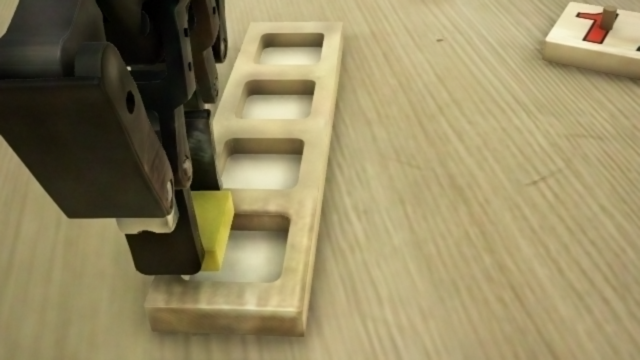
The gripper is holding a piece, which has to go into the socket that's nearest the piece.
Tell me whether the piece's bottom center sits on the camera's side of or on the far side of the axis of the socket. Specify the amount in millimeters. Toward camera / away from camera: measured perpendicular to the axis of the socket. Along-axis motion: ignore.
0 mm
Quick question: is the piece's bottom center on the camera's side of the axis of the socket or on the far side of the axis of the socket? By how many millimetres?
0 mm
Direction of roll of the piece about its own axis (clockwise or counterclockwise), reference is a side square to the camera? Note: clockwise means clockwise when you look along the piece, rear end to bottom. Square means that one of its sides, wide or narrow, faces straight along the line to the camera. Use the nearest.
clockwise
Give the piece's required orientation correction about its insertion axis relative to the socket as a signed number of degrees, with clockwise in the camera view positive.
2.1°
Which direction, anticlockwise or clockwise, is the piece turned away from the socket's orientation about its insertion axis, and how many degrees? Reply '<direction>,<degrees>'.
anticlockwise,2.1
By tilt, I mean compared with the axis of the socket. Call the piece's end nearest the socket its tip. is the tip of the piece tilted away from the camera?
no
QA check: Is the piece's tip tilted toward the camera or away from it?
The tip is tilted 1.9° toward the camera.
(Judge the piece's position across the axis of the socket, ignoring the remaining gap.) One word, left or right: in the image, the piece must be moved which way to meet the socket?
right
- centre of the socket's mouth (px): (237, 245)
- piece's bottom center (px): (187, 241)
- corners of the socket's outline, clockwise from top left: (200, 212), (292, 214), (279, 283), (177, 279)
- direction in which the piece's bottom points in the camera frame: [0.06, 0.80, 0.60]
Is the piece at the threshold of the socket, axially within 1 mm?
no
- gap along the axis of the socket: 8 mm
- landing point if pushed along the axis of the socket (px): (191, 256)
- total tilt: 1.9 deg
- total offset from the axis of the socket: 17 mm
